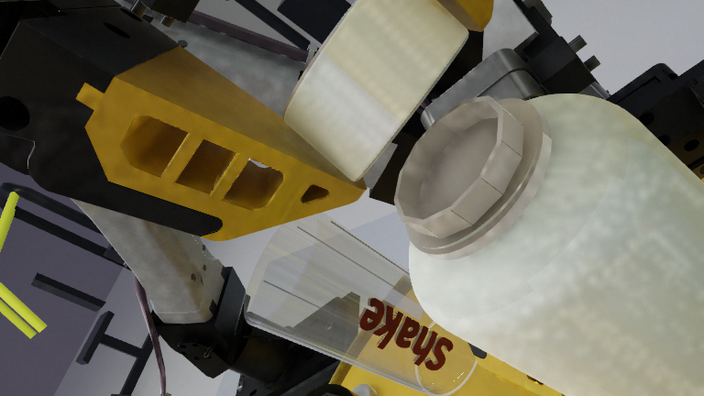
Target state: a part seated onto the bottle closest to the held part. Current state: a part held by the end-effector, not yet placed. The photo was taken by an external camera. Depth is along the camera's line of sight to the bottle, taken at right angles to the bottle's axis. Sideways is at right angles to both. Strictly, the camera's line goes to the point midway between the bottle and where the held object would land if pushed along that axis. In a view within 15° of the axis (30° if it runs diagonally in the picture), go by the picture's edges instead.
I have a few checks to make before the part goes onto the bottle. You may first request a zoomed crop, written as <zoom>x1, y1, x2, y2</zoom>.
<zoom>270, 0, 580, 310</zoom>
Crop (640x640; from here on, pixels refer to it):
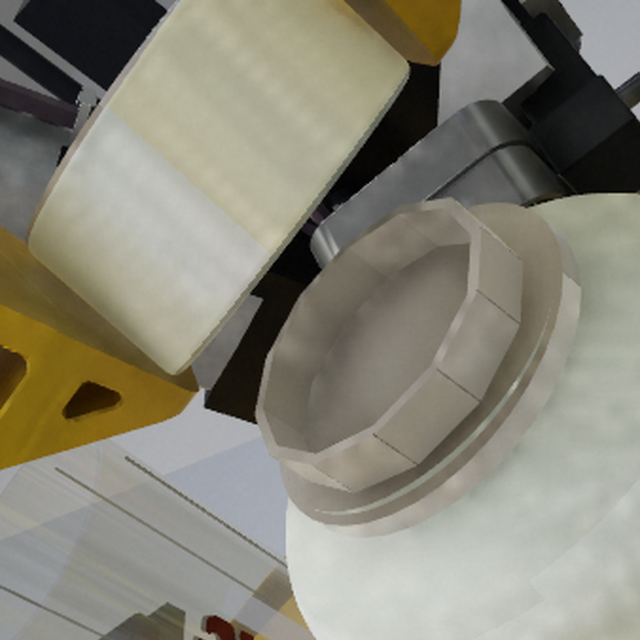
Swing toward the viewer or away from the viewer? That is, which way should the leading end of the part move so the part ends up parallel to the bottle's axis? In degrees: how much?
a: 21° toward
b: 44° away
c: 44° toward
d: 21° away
d
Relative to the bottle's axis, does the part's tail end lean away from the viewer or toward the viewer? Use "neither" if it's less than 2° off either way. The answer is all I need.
away
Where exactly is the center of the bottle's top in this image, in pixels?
(357, 330)
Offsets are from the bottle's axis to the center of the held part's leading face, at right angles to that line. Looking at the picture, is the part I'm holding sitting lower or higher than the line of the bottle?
higher
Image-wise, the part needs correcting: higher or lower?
Lower
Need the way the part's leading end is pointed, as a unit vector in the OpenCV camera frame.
[0.79, 0.61, 0.05]
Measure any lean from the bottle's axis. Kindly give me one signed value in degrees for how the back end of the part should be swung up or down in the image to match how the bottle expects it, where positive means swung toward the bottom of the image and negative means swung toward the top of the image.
+2°
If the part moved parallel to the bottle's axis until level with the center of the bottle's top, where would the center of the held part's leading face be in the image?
(365, 285)
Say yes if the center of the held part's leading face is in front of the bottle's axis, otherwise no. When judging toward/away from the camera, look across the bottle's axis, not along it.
no
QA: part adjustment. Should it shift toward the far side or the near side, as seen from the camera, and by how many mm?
Near side, 5.1 mm
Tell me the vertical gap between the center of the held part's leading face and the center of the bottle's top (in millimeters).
12.0 mm
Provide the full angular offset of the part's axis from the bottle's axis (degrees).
21°
